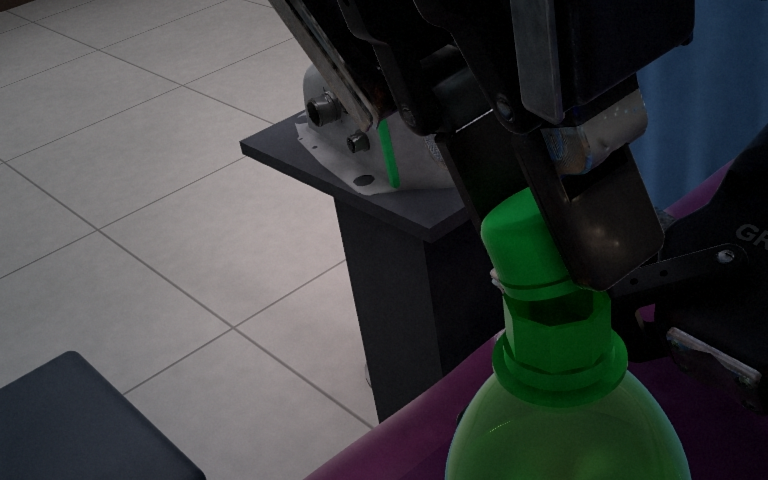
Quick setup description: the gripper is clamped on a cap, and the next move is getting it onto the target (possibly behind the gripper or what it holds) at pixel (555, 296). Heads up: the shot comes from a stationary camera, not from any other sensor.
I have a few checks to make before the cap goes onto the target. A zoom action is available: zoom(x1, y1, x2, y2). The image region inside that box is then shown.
zoom(450, 180, 680, 410)
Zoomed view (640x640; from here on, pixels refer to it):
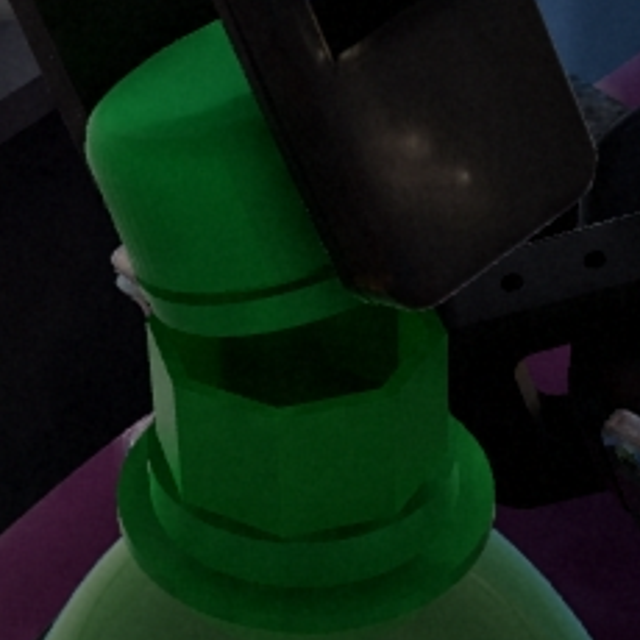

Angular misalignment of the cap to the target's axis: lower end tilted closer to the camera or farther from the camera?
closer

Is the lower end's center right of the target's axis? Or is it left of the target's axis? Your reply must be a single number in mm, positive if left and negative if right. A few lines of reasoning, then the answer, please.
Lower end at (318, 237), target at (294, 325)
Gap along the axis ≈ 7.2 mm
Pushed straight on, it lands at (321, 307)
Its miss has a component of 27.4 px right
Scale that way ≈ 12.29 px/mm
Offset = 27.4 / 12.29 = 2.2 mm
Answer: -2.2

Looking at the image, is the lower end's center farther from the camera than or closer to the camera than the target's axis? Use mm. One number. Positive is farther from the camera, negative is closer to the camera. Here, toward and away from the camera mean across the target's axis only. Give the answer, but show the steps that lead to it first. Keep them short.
Lower end at (318, 237), target at (294, 325)
Gap along the axis ≈ 7.2 mm
Pushed straight on, it lands at (321, 307)
Its miss has a component of 16.9 px farther from the camera
Scale that way ≈ 7.31 px/mm
Offset = 16.9 / 7.31 = 2.3 mm
Answer: 2.3

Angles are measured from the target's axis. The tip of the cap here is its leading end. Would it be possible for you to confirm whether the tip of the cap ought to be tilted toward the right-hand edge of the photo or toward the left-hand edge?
It ought to be tilted toward the left-hand edge.

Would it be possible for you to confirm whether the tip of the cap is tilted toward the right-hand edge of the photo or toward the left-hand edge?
It is tilted toward the right-hand edge.
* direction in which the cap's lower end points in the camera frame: [0.41, 0.86, 0.31]
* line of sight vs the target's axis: 53 degrees
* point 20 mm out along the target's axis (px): (284, 122)
